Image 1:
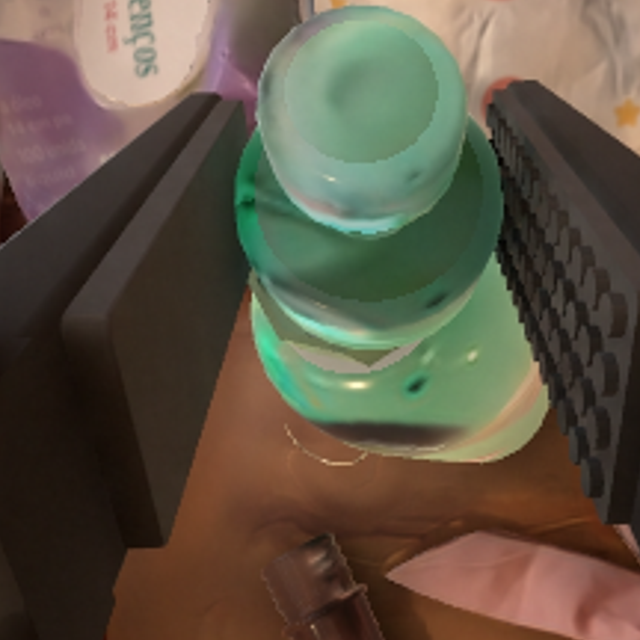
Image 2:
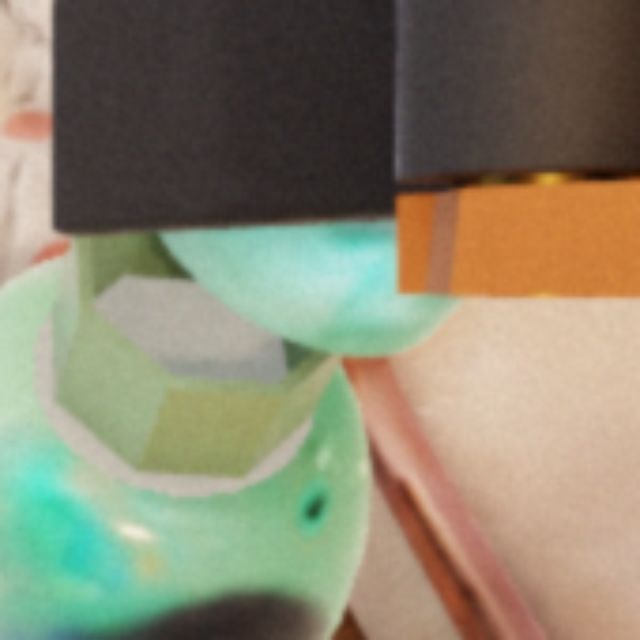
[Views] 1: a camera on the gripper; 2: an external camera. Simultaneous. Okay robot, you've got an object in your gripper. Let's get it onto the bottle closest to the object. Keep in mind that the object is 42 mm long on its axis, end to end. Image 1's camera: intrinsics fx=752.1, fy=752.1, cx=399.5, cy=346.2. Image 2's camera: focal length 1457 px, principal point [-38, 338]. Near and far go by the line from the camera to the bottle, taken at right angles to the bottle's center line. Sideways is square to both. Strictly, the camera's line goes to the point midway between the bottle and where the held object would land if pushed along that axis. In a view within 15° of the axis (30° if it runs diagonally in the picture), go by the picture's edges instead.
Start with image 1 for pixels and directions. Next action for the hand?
Swing the object's tail end 14° left, pivoting on its leading end. Shift the object 8 mm left and 2 mm down in the image. Then slide it straight on.
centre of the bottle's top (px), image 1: [332, 262]
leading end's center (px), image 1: [372, 235]
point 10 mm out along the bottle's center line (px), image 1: [309, 243]
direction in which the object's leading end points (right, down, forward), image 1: [-0.01, 0.16, 0.99]
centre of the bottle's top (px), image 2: [211, 279]
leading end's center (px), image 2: [290, 219]
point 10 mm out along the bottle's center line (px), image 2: [239, 209]
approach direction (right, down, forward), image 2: [-0.11, 0.60, 0.79]
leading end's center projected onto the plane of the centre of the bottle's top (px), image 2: [276, 252]
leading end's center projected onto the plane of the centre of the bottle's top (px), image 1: [380, 245]

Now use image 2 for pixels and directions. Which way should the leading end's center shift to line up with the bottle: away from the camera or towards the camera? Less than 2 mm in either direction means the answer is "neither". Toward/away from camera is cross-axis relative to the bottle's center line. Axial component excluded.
towards

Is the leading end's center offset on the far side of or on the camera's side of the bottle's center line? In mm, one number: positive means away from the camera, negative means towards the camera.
6

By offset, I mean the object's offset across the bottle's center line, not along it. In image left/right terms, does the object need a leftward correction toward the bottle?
Yes

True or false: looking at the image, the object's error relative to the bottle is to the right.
True
